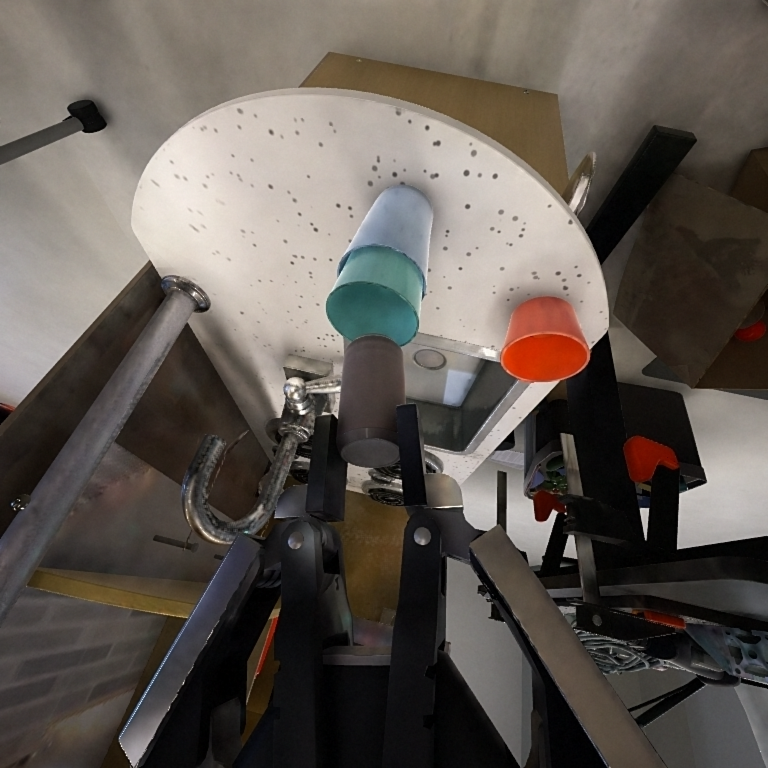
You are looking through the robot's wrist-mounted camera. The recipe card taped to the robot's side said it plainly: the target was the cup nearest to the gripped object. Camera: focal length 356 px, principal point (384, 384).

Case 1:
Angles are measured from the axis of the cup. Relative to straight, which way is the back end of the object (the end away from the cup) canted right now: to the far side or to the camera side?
Camera side
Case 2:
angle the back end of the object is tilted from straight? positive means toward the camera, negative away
+9°
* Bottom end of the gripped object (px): (373, 351)
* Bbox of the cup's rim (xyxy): [327, 284, 416, 347]
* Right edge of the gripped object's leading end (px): (399, 355)
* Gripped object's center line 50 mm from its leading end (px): (371, 445)
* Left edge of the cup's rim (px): (327, 305)
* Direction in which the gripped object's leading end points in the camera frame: [0.00, -0.78, 0.63]
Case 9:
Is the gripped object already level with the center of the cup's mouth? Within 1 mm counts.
No
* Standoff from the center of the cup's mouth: 19.4 mm
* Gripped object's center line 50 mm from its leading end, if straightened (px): (345, 449)
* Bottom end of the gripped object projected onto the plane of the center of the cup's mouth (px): (382, 321)
